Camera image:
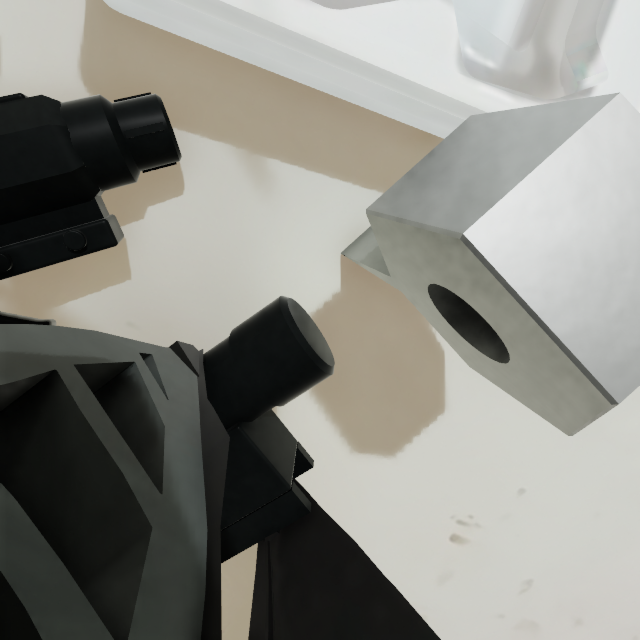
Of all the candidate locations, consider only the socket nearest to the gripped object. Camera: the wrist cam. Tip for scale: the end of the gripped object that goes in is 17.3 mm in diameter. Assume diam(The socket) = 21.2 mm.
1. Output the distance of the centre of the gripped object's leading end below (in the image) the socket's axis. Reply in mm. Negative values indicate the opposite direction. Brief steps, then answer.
Leading end at (311,331), socket at (466,323)
Gap along the axis ≈ 23.8 mm
Pushed straight in, it lands at (407,245)
Its miss has a component of 97.0 px up in the image
Scale that way ≈ 5.25 px/mm
Offset = 97.0 / 5.25 = 18.5 mm
Final answer: -18.5
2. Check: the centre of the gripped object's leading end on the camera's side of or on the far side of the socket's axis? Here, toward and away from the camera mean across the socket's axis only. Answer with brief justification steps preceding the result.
Leading end at (311,331), socket at (466,323)
Gap along the axis ≈ 23.8 mm
Pushed straight in, it lands at (407,245)
Its miss has a component of 12.3 px towards the camera
Scale that way ≈ 1.47 px/mm
Offset = 12.3 / 1.47 = 8.4 mm
Final answer: Camera's side
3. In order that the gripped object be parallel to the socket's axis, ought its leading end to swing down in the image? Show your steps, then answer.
Leading end at (311,331)
20 mm back along its center line: (227,387)
If it were straight, that would be at (231,404)
The difference has a component of 16.8 px up in the image
At about 5.24 px/mm, that's 16.8 / 5.24 = 3.2 mm
Its back end leans asin(3.2 / 20) = 9° that way, so its leading end points down in the image
Final answer: No
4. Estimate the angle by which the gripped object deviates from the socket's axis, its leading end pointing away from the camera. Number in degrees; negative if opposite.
-9
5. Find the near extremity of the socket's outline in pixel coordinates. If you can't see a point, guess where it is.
(483,317)
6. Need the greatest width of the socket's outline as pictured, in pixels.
111
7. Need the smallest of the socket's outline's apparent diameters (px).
29
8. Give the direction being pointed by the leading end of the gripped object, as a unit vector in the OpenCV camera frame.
[0.82, -0.55, -0.17]
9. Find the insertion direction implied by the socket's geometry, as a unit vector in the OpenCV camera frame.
[0.74, -0.67, 0.00]
